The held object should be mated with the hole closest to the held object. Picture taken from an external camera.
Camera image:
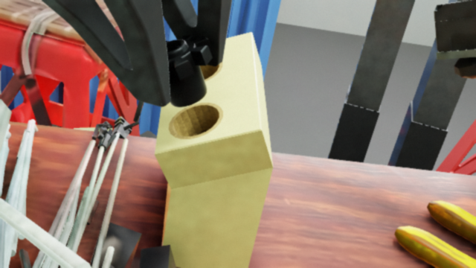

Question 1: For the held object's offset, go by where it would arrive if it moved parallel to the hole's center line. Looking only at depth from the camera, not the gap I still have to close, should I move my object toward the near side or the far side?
Toward the far side.
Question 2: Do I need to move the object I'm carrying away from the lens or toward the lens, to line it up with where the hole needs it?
I need to move it away from the lens.
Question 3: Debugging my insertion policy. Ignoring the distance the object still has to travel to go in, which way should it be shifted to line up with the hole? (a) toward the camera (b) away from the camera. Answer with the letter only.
b
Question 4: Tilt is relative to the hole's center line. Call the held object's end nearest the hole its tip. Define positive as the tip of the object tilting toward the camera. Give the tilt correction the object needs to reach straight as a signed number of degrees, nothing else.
-8
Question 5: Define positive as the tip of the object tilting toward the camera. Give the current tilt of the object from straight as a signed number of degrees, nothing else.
8
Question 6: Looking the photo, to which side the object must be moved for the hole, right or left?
Left
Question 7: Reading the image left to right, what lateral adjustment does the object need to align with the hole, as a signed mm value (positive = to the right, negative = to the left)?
-0.9 mm
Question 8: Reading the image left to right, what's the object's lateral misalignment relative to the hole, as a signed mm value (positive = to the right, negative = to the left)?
+0.9 mm
